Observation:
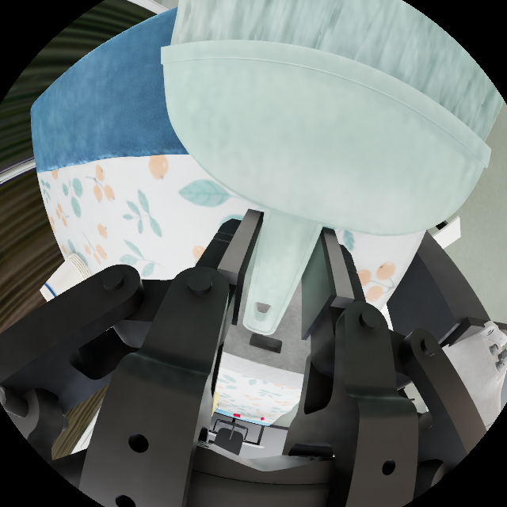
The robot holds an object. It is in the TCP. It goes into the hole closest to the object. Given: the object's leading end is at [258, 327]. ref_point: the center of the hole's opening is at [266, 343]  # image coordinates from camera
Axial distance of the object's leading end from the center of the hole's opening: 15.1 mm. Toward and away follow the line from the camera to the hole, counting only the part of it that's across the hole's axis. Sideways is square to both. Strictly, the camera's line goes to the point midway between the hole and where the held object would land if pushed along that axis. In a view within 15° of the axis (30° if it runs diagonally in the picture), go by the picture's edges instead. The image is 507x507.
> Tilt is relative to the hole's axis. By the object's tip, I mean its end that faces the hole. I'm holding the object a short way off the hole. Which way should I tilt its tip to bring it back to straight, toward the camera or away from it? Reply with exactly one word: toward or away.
toward
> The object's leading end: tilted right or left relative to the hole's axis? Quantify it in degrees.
left, 1 degree
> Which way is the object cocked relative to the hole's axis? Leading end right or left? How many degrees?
left, 1 degree
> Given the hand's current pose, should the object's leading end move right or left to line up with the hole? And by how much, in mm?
right, 8 mm
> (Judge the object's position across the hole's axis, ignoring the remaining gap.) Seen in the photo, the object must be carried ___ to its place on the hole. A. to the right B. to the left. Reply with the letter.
A
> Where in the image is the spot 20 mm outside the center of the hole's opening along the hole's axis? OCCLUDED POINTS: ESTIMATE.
[273, 326]
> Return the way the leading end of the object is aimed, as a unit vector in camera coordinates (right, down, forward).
[-0.17, 0.76, 0.63]
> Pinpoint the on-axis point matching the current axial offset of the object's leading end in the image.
[271, 331]
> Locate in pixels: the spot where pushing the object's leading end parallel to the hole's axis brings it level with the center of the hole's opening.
[253, 339]
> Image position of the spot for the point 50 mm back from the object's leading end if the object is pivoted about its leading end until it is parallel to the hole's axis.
[280, 262]
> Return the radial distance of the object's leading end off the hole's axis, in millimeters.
8 mm
